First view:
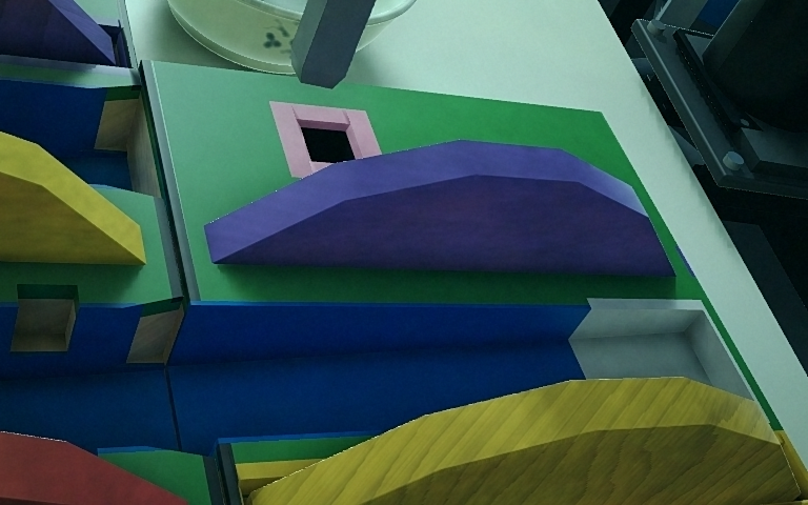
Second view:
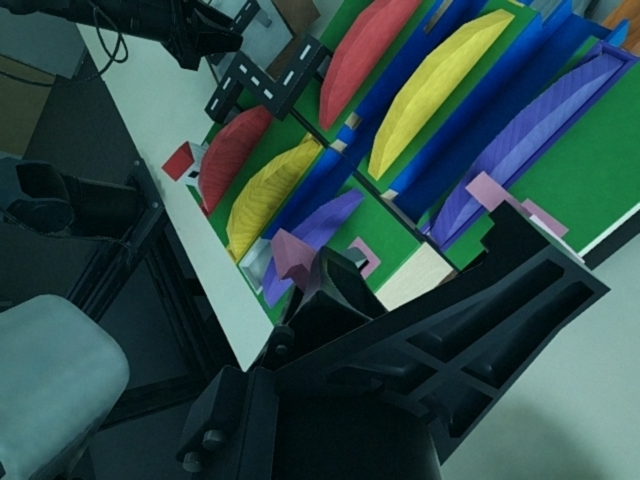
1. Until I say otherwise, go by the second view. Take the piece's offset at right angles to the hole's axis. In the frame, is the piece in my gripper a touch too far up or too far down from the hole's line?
up

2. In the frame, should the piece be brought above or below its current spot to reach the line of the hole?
Below

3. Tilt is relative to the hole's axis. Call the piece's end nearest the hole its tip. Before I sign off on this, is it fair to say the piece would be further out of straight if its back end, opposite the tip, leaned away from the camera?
No

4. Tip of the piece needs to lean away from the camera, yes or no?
No

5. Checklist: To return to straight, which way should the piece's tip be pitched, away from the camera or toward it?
The tip should be pitched 5.2° toward the camera.

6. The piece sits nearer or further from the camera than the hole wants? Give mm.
Nearer, 8.6 mm.

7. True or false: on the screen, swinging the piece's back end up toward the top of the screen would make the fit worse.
False

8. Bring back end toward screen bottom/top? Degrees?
Toward screen top, 10.7°
